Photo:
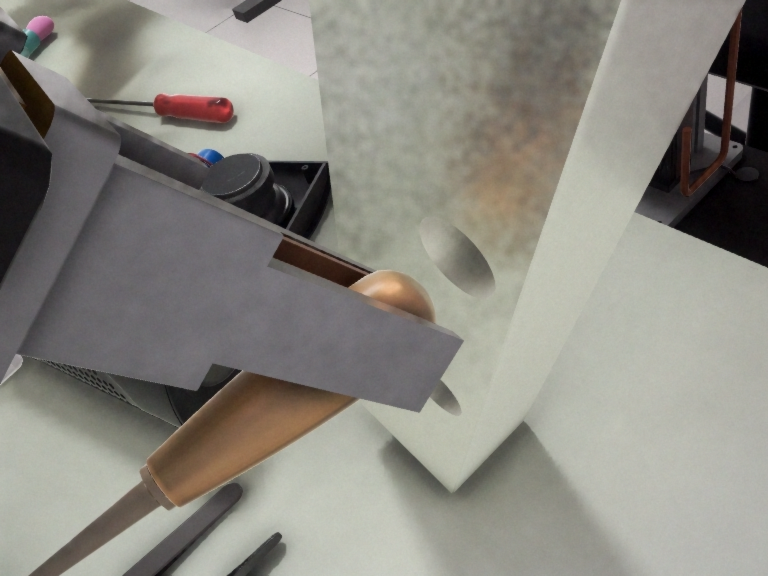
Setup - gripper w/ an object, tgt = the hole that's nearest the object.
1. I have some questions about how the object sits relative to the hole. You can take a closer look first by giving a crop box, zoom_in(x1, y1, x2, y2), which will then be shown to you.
zoom_in(120, 146, 550, 576)
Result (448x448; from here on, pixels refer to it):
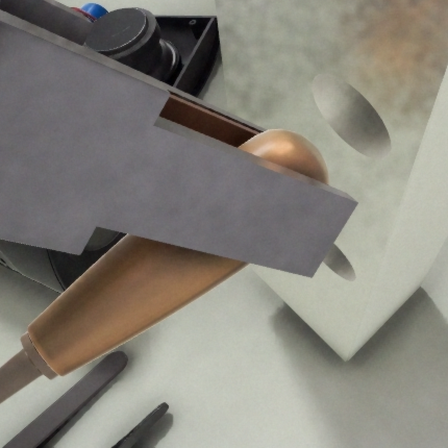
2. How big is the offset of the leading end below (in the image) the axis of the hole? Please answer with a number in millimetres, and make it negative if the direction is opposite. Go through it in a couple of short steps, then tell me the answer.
Leading end at (317, 150), hole at (350, 117)
Gap along the axis ≈ 9.9 mm
Pushed straight in, it lands at (352, 119)
Its miss has a component of 3.0 px toward the bottom of the picture
Scale that way ≈ 5.14 px/mm
Offset = 3.0 / 5.14 = 0.6 mm
So: 0.6
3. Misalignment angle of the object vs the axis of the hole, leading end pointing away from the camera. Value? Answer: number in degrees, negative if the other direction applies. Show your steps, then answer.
If it were straight, the object would be seen about 69° from end-on
It's seen about 75° from end-on
Its rear end leans 75 - 69 = 6° further from the camera, so its leading end points nearer to the camera
So: -6
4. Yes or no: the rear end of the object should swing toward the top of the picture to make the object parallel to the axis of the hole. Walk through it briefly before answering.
Leading end at (317, 150)
50 mm back along its center line: (98, 315)
If it were straight, that would be at (111, 334)
The difference has a component of 23.7 px toward the top of the picture
At about 5.78 px/mm, that's 23.7 / 5.78 = 4.1 mm
Its rear end leans asin(4.1 / 50) = 5° that way, so its leading end points toward the bottom of the picture
So: no
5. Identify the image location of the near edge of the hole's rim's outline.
(368, 101)
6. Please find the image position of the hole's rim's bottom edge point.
(386, 157)
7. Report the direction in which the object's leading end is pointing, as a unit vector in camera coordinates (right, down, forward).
[0.79, -0.58, 0.22]
